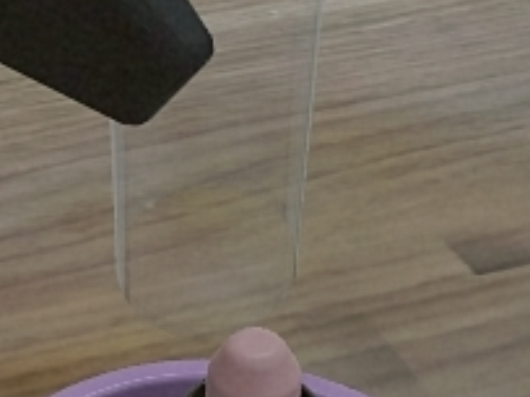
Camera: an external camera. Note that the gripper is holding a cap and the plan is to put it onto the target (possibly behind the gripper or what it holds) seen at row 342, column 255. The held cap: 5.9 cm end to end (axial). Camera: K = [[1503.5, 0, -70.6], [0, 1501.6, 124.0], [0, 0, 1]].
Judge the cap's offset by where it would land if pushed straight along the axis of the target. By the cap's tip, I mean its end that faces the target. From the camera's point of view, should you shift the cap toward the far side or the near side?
The near side

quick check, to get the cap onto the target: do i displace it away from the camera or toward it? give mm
toward the camera, 5.5 mm

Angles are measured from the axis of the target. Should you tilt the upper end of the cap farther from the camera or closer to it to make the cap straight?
farther

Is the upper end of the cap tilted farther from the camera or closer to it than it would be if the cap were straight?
closer

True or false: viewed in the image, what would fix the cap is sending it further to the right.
True

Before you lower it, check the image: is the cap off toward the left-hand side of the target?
Yes
